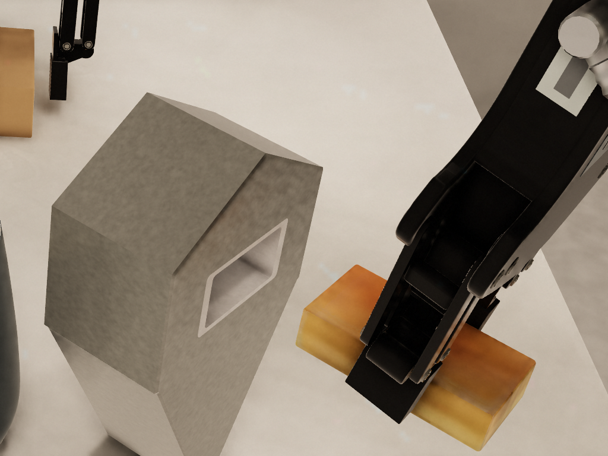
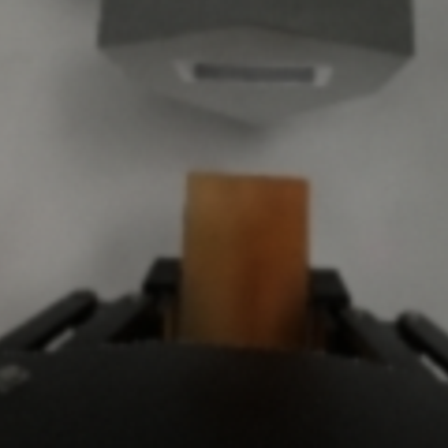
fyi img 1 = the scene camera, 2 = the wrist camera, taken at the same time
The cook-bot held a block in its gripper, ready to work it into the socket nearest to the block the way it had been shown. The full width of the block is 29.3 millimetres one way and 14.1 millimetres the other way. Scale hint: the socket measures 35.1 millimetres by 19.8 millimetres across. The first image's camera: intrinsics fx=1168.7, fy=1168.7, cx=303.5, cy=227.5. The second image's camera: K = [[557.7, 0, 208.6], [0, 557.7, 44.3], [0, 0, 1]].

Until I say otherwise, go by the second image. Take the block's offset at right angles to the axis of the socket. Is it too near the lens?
Yes
